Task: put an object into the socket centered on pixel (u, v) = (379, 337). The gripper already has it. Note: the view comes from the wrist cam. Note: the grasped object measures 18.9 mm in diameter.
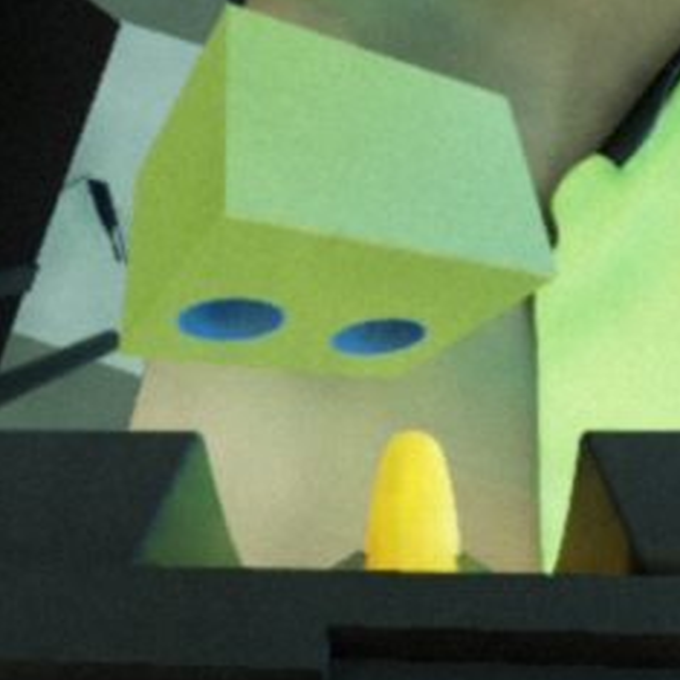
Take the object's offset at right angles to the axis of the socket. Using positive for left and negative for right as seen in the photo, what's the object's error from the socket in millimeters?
-4.7 mm
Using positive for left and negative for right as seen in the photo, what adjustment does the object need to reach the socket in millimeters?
+4.7 mm
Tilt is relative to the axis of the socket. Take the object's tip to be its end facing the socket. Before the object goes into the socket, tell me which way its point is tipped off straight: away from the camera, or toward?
Toward
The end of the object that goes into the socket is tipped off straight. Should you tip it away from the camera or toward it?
away
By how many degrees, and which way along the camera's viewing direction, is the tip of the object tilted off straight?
14.1° toward the camera
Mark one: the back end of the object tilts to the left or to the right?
left
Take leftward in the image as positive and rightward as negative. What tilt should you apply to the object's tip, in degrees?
9.0°
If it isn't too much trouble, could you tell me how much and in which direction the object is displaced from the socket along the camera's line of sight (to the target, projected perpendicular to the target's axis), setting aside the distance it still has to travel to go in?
11.4 mm away from the camera
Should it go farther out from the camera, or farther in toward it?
Farther in toward the camera, 11.4 mm.
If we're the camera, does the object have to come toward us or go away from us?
toward us
